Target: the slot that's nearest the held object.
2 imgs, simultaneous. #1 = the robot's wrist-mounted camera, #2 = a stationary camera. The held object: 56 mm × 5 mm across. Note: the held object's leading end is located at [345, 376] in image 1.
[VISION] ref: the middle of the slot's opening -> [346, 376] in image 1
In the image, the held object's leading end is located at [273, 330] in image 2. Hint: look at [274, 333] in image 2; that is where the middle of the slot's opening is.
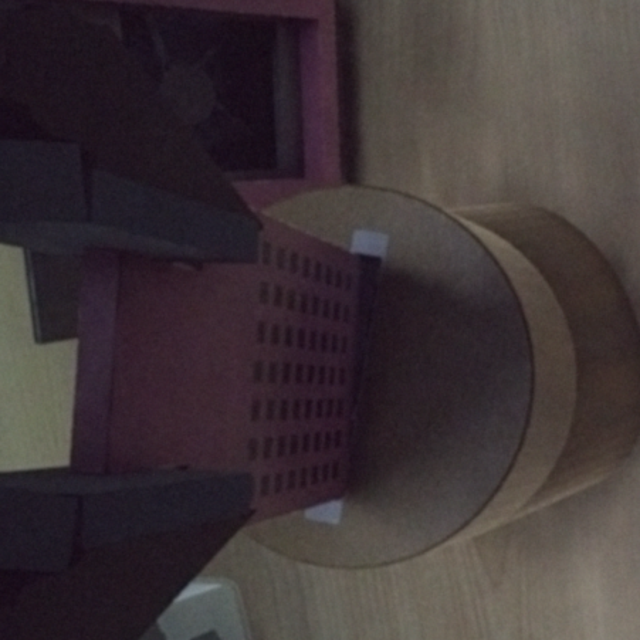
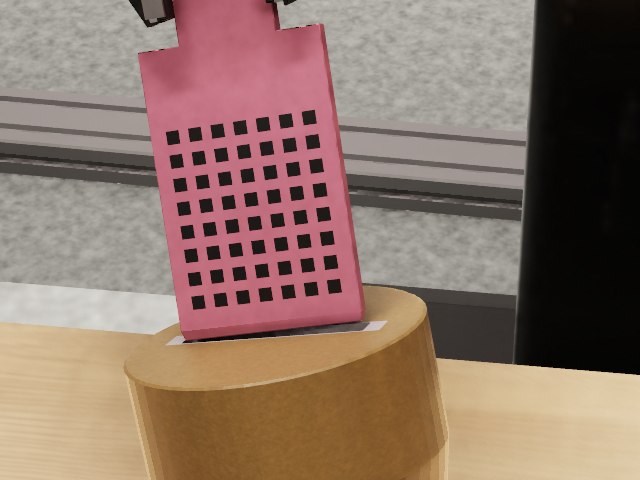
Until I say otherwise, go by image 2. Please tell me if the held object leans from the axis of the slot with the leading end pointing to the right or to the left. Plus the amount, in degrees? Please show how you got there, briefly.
Leading end at [273, 330]
50 mm back along its center line: [248, 161]
If it were straight, that would be at [240, 165]
The difference has a component of 8.7 px to the right
At about 3.47 px/mm, that's 8.7 / 3.47 = 2.5 mm
Its back end leans asin(2.5 / 50) = 3° that way, so its leading end points to the left
Answer: 3° left
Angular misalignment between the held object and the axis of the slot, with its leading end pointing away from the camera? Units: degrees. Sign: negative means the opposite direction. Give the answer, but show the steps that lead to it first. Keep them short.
If it were straight, the held object would be seen about 74° from end-on
It's seen about 83° from end-on
Its back end leans 83 - 74 = 9° further from the camera, so its leading end points nearer to the camera
Answer: -9
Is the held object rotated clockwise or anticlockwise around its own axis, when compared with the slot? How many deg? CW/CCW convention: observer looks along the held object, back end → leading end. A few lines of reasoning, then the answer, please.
Across its leading end, its midline runs from [187, 340] to [363, 320]
Matched to the slot, that would run from [191, 338] to [359, 321]
So it's rolled about 6° anticlockwise
Answer: 6° anticlockwise
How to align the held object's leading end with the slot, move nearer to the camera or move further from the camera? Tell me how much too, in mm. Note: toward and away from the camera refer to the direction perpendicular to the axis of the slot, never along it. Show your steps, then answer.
Image 2: leading end at [273, 330], slot at [274, 333]
Image 1: leading end at [345, 376], slot at [346, 376]
Let g be the gap along the axis, d the offset away from image 2's camera, and s the offset to the right in image 2
s ≈ 0.0 mm
In image 2 it looks 0.9 mm out along the axis: 0.96 g + 0.28 d = 0.9
In image 1 it looks 0.2 mm out along the axis: 0.44 g - 0.85 d - 0.28 s = 0.2
Solving: g = 0.9 mm, d = 0.2 mm
Answer: 0.2 mm nearer
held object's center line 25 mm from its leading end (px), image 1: [309, 374]
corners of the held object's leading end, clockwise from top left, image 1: [344, 258], [362, 260], [346, 494], [328, 492]
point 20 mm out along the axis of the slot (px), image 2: [261, 268]
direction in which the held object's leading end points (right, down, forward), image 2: [0.15, 0.99, 0.07]
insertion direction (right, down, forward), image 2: [0.19, 0.95, 0.23]
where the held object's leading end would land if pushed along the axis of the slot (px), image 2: [274, 333]
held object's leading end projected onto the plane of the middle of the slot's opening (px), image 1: [347, 376]
